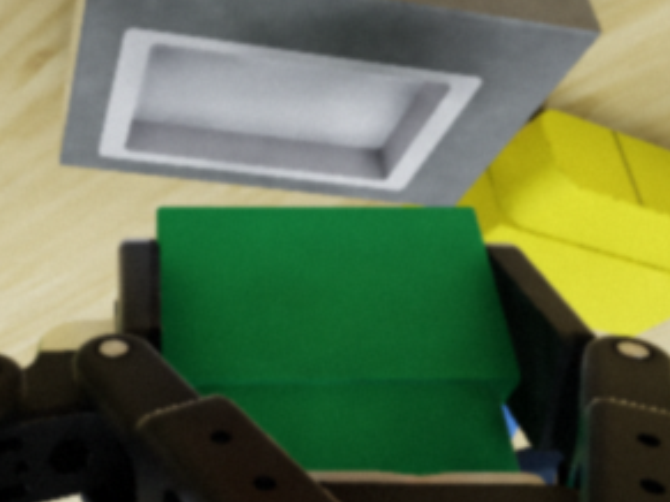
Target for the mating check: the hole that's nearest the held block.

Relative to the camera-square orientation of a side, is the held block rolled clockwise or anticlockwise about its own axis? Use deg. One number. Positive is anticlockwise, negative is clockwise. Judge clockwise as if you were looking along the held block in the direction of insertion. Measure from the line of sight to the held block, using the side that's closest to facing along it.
-13
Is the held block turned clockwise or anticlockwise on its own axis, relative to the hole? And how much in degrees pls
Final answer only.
anticlockwise, 10°
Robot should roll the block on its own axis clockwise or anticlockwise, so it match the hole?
clockwise
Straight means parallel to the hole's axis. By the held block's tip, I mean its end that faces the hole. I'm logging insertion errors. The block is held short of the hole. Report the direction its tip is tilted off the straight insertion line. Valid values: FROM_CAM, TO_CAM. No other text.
FROM_CAM
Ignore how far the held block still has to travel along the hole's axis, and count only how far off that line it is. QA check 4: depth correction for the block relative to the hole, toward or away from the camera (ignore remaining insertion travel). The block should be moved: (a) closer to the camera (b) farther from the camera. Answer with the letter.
a
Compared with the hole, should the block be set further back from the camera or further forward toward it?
Further forward
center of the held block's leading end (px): (305,252)
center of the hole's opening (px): (280,119)
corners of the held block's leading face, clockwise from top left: (156,205), (476,206), (433,292), (155,292)
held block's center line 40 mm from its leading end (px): (329,430)
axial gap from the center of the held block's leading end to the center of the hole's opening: 35.7 mm
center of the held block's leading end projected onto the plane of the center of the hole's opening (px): (289,122)
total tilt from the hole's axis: 4°
